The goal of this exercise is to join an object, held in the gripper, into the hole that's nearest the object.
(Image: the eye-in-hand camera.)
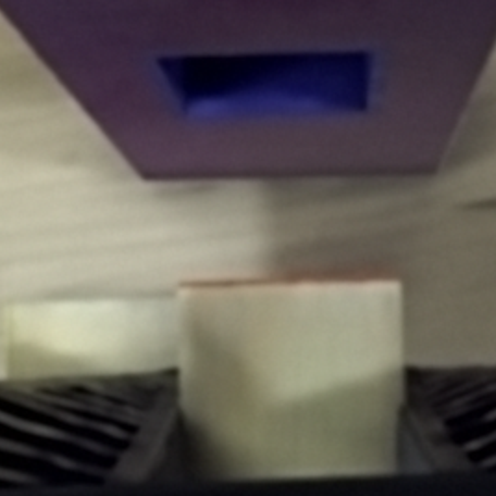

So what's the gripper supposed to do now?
Turn the object 2 degrees counterclockwise, as seen from its rear end. Move the object 2.2 mm left and 3.3 mm away from the camera. Then push it straight in.

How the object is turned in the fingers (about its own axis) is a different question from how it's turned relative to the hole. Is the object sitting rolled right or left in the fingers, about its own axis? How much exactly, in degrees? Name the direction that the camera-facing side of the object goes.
right, 1 degree

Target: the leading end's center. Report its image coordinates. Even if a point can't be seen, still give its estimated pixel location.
(288, 288)

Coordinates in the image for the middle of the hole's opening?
(270, 86)

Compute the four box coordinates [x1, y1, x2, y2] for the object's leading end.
[177, 275, 400, 298]

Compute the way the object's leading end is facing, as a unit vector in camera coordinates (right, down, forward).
[-0.03, -1.00, 0.09]

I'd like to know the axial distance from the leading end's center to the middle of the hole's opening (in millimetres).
30.7 mm

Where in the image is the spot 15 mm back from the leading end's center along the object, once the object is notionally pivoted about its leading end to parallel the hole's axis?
(290, 393)
